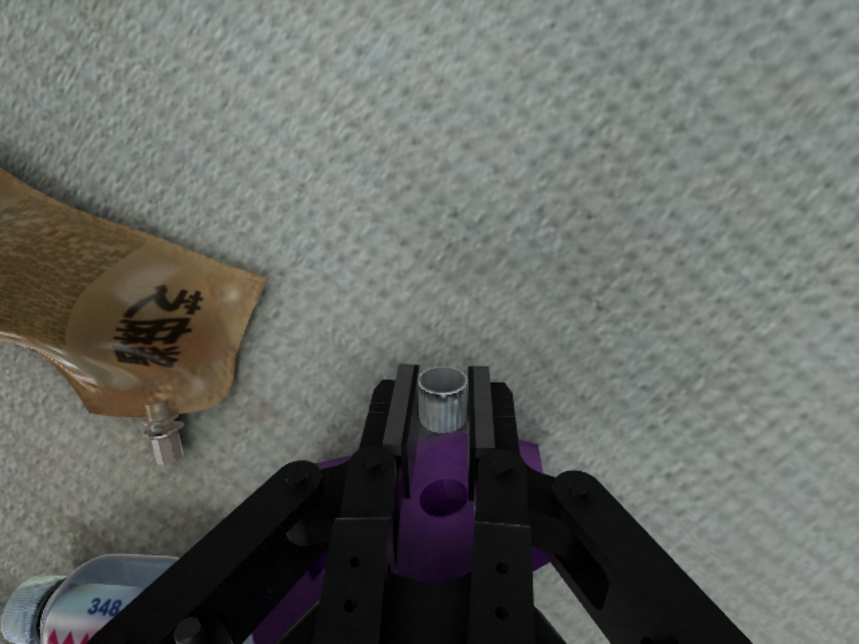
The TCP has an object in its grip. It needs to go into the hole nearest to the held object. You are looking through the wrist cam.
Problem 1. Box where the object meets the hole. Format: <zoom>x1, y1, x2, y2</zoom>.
<zoom>340, 350, 550, 560</zoom>
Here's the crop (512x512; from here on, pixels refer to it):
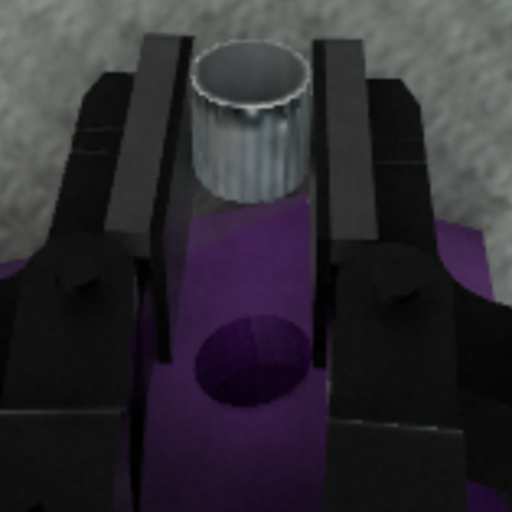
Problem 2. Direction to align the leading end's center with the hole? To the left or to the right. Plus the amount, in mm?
Left, 5.5 mm
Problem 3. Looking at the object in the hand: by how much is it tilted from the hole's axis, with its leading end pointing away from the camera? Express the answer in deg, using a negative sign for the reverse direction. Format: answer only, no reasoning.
2
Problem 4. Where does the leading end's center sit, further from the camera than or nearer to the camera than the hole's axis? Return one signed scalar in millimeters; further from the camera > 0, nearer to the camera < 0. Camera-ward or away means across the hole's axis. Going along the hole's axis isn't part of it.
5.7
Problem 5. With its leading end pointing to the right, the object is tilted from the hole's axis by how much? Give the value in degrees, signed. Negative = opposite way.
-10
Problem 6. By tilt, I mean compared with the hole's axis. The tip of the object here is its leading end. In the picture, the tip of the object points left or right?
left
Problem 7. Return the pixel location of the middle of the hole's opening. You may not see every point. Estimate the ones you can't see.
(253, 359)
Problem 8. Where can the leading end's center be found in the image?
(250, 170)
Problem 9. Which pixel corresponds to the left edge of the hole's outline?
(194, 373)
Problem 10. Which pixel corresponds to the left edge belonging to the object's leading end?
(194, 175)
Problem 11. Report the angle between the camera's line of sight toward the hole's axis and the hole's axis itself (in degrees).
45 degrees
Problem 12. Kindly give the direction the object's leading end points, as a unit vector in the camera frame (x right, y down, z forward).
[0.02, 0.88, 0.47]
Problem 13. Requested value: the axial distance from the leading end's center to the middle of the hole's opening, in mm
27.2 mm
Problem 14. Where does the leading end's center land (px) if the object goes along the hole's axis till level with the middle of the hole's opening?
(284, 321)
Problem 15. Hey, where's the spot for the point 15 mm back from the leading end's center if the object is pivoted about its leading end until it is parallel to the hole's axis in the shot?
(230, 77)
